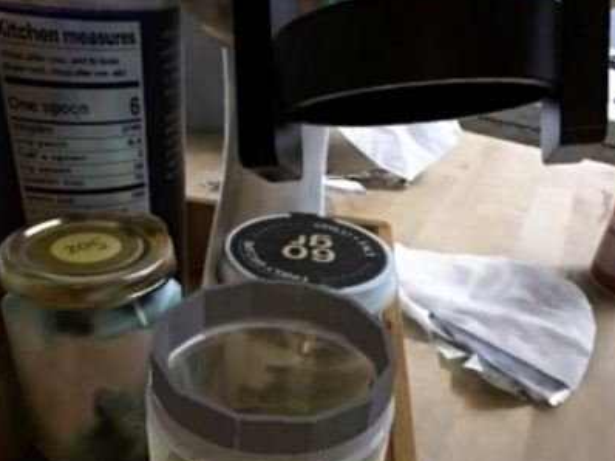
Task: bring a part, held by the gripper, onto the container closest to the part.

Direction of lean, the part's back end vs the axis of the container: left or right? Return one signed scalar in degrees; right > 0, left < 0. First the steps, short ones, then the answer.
Bottom at (417, 108)
10 mm back along its center line: (414, 49)
If it were straight, that would be at (428, 48)
The difference has a component of 11.8 px left
At about 5.7 px/mm, that's 11.8 / 5.7 = 2.1 mm
Its back end leans asin(2.1 / 10) = 12° that way, so its bottom points right
Answer: -12

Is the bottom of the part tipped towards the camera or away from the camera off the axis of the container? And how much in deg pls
22° towards

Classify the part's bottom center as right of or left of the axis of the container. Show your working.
Bottom at (417, 108), container at (277, 339)
Gap along the axis ≈ 37.8 mm
Pushed straight on, it lands at (382, 287)
Its miss has a component of 96.5 px right
Scale that way ≈ 5.0 px/mm
Offset = 96.5 / 5.0 = 19.3 mm
Answer: Right

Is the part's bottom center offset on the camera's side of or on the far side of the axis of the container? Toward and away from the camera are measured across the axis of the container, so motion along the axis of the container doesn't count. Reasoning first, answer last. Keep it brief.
Bottom at (417, 108), container at (277, 339)
Gap along the axis ≈ 37.8 mm
Pushed straight on, it lands at (382, 287)
Its miss has a component of 65.4 px away from the camera
Scale that way ≈ 2.67 px/mm
Offset = 65.4 / 2.67 = 24.5 mm
Answer: Far side
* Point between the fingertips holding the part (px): (417, 177)
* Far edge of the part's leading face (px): (414, 124)
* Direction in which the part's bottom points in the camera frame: [0.07, 0.97, 0.22]
